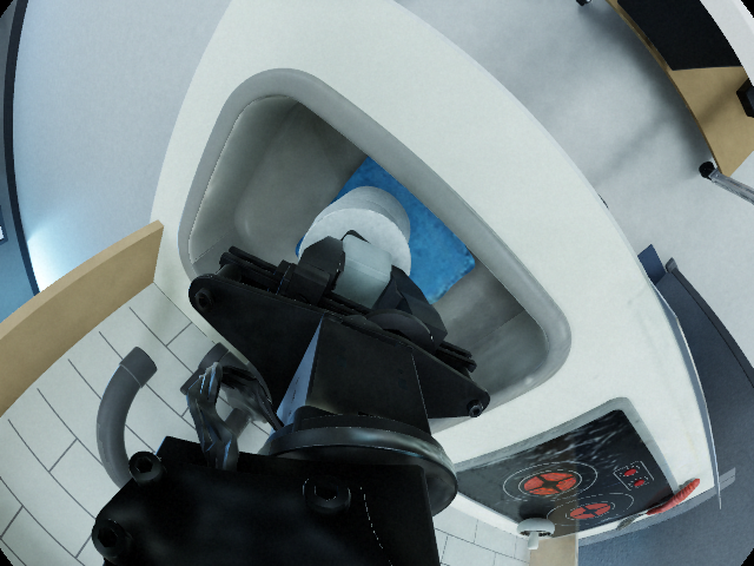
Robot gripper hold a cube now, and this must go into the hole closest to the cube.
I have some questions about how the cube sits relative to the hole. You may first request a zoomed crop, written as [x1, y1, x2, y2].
[280, 210, 420, 350]
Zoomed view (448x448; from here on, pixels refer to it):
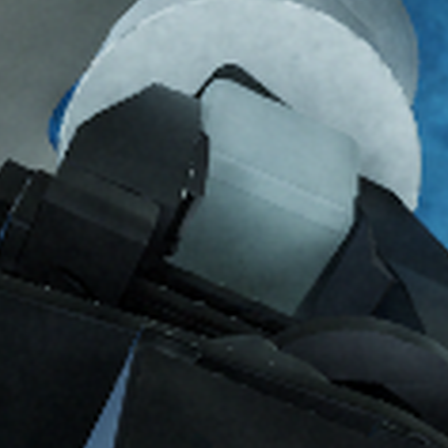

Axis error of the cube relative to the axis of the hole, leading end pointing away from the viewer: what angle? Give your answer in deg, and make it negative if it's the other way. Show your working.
If it were straight, the cube would be seen about 19° from end-on
It's seen about 30° from end-on
Its back end leans 30 - 19 = 11° away from the viewer, so its leading end points toward the viewer
So: -11

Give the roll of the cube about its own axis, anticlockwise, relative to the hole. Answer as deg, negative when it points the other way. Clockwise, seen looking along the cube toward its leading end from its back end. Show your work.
Across its leading end, its midline runs from (183, 134) to (327, 199)
Matched to the hole, that would run from (193, 119) to (315, 212)
So it's rolled about 15° anticlockwise
So: +15

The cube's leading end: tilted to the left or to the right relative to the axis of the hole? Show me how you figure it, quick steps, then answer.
Leading end at (255, 167)
20 mm back along its center line: (241, 240)
If it were straight, that would be at (257, 216)
The difference has a component of 16.3 px to the left
At about 7.41 px/mm, that's 16.3 / 7.41 = 2.2 mm
Its back end leans asin(2.2 / 20) = 6° that way, so its leading end points to the right
So: right

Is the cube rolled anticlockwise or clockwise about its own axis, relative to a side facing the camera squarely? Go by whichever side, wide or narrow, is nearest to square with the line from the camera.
clockwise

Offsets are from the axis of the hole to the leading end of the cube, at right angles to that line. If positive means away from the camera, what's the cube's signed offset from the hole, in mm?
-2.4 mm
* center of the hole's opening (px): (239, 176)
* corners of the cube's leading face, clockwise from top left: (215, 69), (364, 138), (293, 255), (153, 195)
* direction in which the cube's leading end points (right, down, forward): [0.05, -0.55, 0.83]
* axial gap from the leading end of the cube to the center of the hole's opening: 2.6 mm
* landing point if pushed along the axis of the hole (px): (255, 161)
